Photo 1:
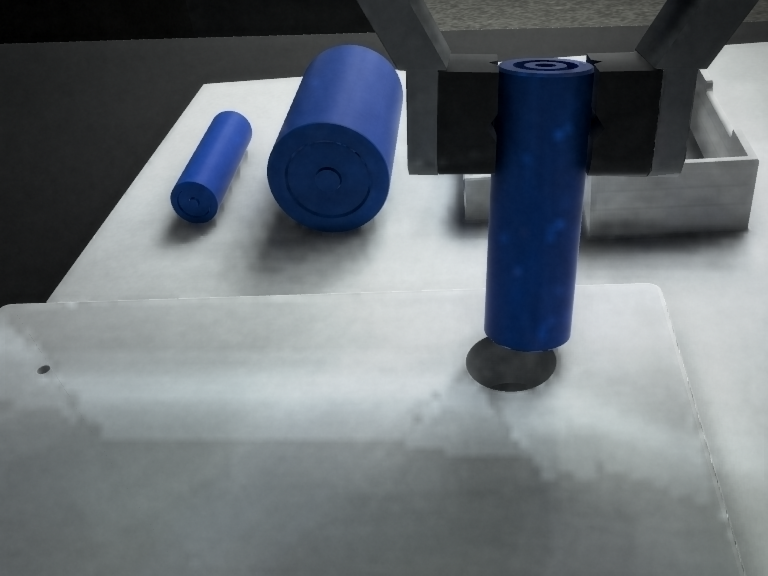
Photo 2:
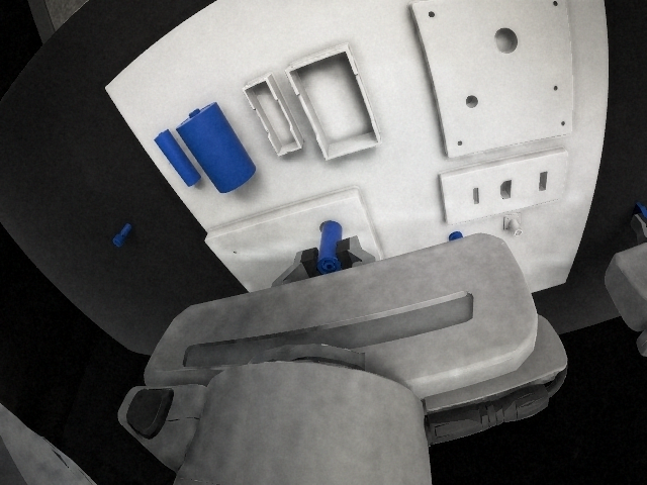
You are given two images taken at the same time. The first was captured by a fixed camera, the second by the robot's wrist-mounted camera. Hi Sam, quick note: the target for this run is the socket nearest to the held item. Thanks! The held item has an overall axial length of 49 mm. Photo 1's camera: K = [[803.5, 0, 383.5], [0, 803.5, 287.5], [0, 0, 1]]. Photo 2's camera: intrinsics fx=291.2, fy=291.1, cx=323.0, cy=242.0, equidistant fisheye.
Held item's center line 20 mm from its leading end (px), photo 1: (533, 233)
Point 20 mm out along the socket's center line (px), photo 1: (507, 274)
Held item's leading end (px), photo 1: (526, 332)
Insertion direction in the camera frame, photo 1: [0.12, 0.81, 0.58]
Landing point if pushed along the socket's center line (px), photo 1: (527, 352)
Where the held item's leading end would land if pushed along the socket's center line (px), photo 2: (332, 225)
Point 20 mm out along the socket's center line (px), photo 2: (328, 245)

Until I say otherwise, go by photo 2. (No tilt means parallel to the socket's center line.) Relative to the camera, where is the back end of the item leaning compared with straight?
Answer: Toward the camera

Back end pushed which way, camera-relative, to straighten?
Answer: Away from the camera.

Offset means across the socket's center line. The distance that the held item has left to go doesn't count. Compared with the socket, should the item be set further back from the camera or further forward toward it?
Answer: Further back

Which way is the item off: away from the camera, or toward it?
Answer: toward
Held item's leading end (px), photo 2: (332, 229)
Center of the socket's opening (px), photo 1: (510, 360)
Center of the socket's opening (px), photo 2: (329, 228)
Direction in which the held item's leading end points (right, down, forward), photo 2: [0.07, -0.53, 0.85]
